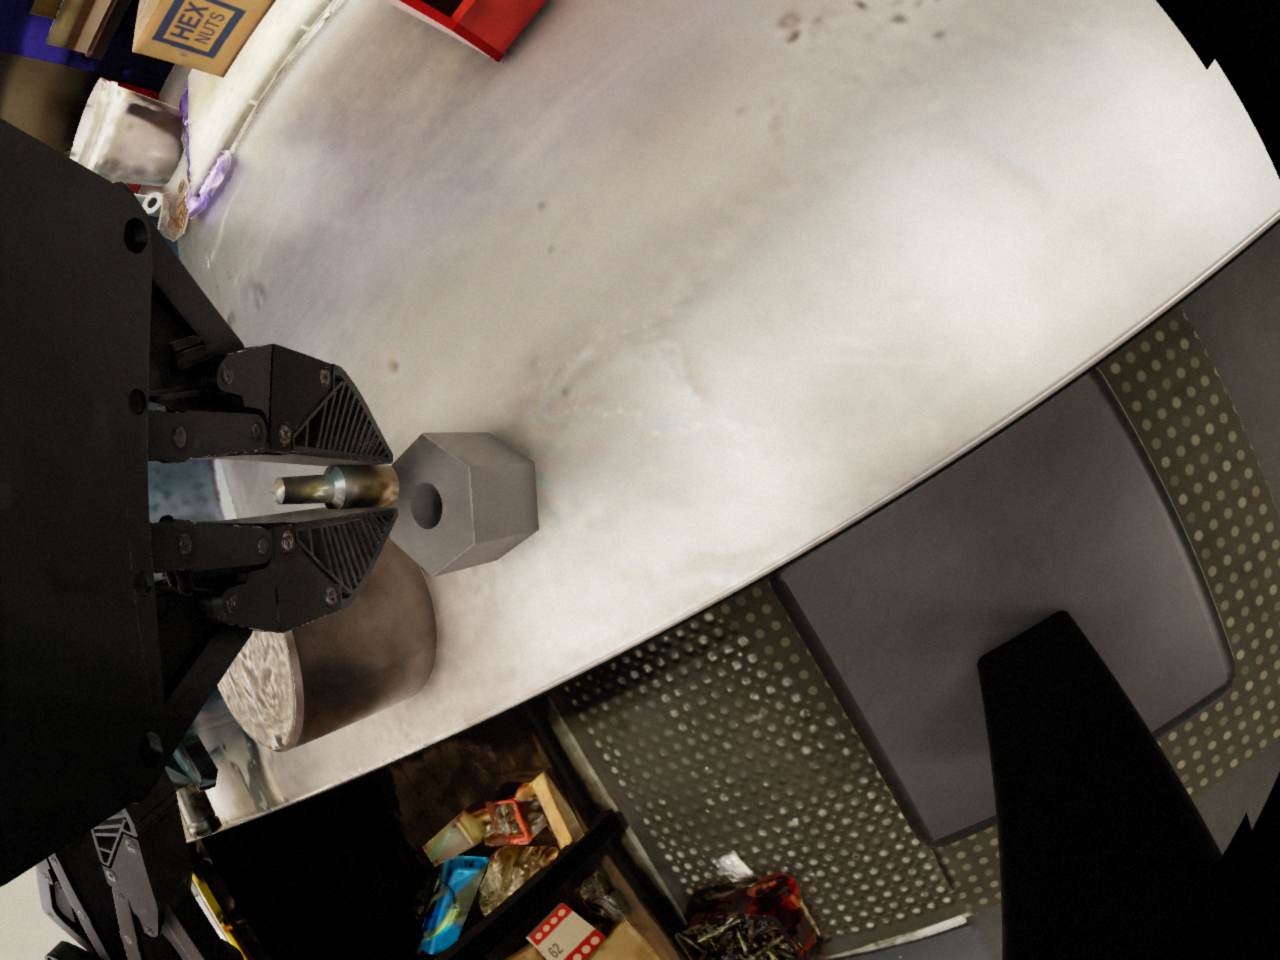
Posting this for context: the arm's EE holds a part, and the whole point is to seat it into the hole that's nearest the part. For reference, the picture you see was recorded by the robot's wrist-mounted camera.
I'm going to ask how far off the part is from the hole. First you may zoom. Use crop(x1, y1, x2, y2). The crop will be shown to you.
crop(190, 390, 500, 700)
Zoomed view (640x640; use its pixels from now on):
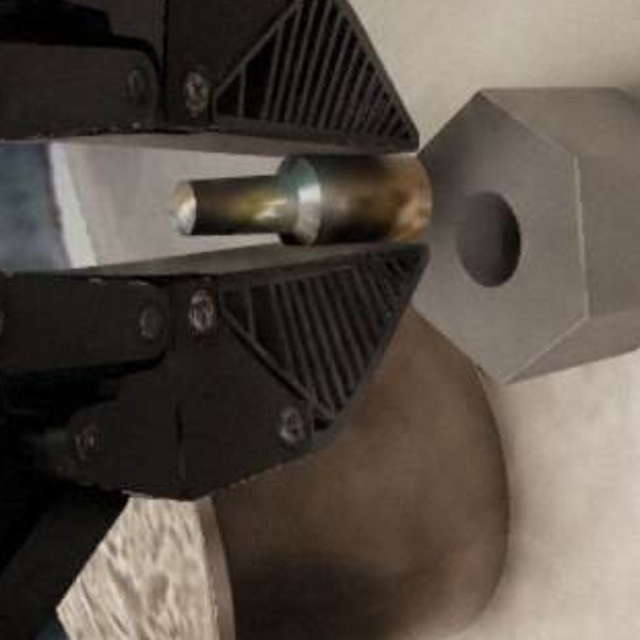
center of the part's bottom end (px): (403, 198)
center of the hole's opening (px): (486, 238)
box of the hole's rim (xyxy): [454, 189, 520, 287]
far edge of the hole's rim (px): (455, 241)
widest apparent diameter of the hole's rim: 98 px
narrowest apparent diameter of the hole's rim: 65 px
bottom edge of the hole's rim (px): (492, 287)
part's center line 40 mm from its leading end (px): (193, 207)
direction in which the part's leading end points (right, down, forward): [0.48, -0.03, 0.88]
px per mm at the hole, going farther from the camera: 4.1
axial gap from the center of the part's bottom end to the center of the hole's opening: 6 mm
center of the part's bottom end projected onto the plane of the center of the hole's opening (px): (431, 195)

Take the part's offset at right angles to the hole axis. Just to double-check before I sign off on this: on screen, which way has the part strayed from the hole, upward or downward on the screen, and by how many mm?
Upward, 8 mm

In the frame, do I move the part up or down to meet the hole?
down

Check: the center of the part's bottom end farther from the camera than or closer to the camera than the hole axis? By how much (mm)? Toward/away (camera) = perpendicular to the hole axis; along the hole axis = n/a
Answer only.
farther, 13 mm

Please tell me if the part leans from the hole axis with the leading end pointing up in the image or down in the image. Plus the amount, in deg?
down, 2 deg

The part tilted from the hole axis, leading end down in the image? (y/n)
yes

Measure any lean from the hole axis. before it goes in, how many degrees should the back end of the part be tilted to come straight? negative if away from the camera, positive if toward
+2°

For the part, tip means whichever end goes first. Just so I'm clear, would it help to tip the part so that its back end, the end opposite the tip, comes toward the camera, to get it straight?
Yes
